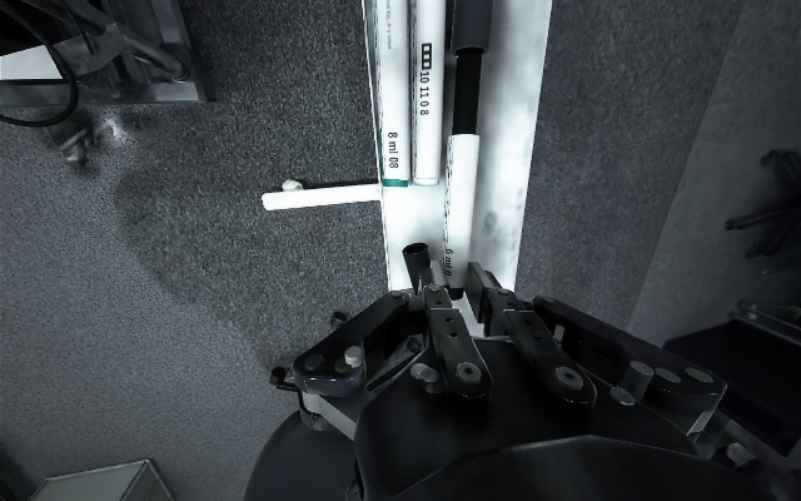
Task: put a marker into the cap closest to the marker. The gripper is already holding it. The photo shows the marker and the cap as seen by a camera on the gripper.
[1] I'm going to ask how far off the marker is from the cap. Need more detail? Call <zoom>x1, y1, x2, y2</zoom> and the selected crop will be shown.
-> <zoom>410, 30, 540, 160</zoom>
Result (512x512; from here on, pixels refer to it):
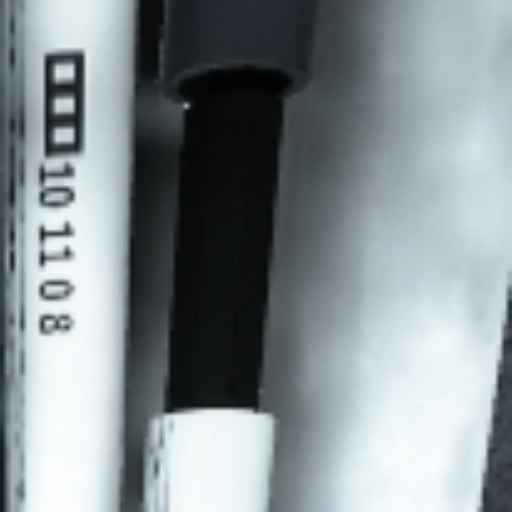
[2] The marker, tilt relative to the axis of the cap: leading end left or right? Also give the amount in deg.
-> left, 2°
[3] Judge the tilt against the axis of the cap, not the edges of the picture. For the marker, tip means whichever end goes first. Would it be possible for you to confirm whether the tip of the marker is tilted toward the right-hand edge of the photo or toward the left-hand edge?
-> It is tilted toward the left-hand edge.
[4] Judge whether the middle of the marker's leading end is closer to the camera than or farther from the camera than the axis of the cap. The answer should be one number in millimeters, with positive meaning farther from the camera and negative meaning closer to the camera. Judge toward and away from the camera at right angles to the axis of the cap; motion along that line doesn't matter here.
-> -3
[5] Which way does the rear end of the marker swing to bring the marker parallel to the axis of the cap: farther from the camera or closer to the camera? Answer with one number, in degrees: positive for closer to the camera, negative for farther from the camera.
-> -8
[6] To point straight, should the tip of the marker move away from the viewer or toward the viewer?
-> toward
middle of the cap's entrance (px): [234, 82]
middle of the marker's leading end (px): [233, 114]
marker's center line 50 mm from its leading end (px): [204, 505]
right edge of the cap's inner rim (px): [293, 79]
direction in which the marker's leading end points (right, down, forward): [0.02, -0.97, -0.24]
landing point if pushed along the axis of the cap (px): [237, 76]
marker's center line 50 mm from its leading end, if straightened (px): [194, 507]
